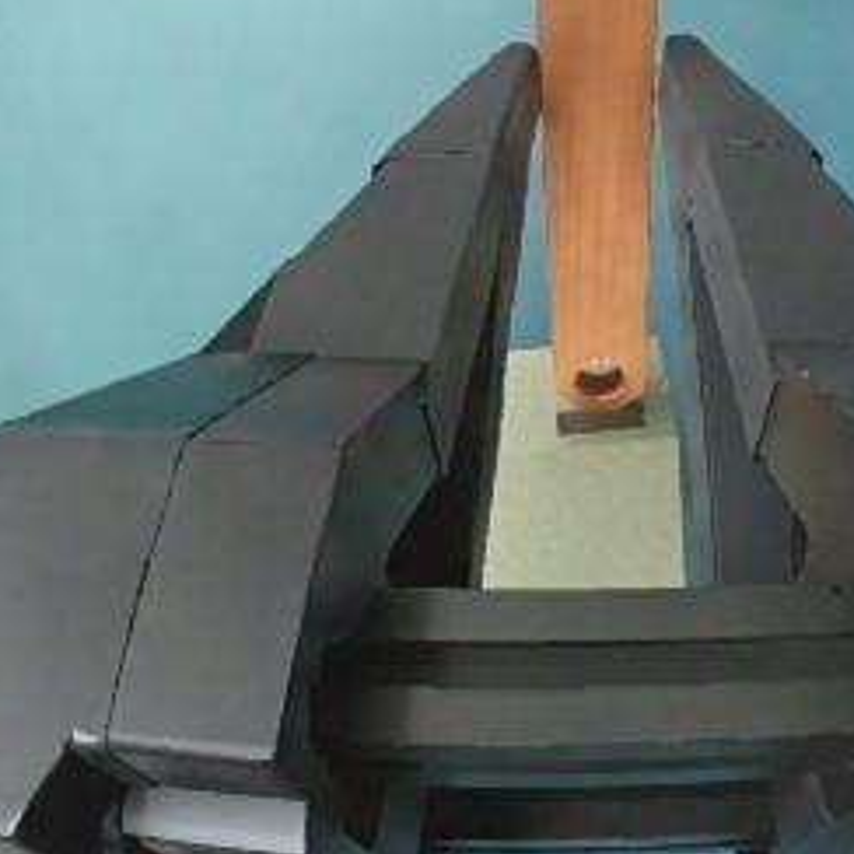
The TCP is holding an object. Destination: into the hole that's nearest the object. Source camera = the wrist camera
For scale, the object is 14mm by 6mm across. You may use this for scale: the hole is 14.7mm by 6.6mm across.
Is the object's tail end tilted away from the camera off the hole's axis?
No
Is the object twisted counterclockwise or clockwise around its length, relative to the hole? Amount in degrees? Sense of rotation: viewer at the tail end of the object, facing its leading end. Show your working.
Across its leading end, its midline runs from (572, 398) to (626, 397)
Matched to the hole, that would run from (572, 399) to (626, 396)
So it's rolled about 2° clockwise
=> 2 deg clockwise
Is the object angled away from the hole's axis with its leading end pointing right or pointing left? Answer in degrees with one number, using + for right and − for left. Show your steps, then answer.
Leading end at (599, 398)
50 mm back along its center line: (597, 132)
If it were straight, that would be at (569, 105)
The difference has a component of 23.8 px right
At about 7.51 px/mm, that's 23.8 / 7.51 = 3.2 mm
Its tail end leans asin(3.2 / 50) = 4° that way, so its leading end points left
=> -4
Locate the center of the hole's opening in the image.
(601, 419)
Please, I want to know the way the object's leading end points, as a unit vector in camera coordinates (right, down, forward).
[-0.02, 0.67, 0.74]
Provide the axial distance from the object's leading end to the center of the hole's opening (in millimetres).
2.4
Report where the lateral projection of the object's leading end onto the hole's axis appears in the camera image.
(600, 407)
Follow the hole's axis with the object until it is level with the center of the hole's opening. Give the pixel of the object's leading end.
(601, 409)
